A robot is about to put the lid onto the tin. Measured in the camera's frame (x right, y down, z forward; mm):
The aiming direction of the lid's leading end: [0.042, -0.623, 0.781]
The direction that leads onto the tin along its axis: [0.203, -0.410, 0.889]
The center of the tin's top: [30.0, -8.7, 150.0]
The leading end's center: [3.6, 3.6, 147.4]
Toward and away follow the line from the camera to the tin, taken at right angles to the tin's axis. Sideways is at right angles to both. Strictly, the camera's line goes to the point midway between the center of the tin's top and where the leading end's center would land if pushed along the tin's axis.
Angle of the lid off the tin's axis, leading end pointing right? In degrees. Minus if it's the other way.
-11
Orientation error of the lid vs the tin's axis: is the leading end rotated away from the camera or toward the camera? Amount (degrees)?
Toward, 12°
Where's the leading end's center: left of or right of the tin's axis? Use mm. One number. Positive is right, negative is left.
-22.0
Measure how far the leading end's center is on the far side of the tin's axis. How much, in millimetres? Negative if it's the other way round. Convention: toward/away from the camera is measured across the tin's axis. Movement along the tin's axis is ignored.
14.4
